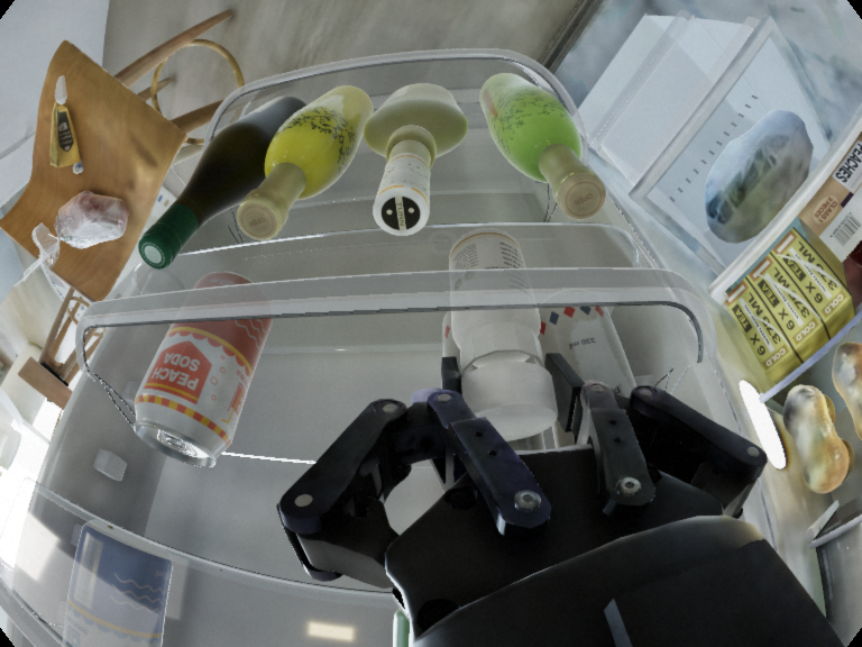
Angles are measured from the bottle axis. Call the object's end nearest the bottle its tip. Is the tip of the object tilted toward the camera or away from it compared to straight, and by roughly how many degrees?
Toward the camera, 4°
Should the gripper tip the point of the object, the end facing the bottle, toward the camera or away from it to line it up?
Away from it
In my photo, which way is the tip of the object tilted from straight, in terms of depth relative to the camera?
Toward the camera
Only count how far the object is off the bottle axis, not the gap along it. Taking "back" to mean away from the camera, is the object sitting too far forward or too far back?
too far back
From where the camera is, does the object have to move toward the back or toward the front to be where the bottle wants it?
front
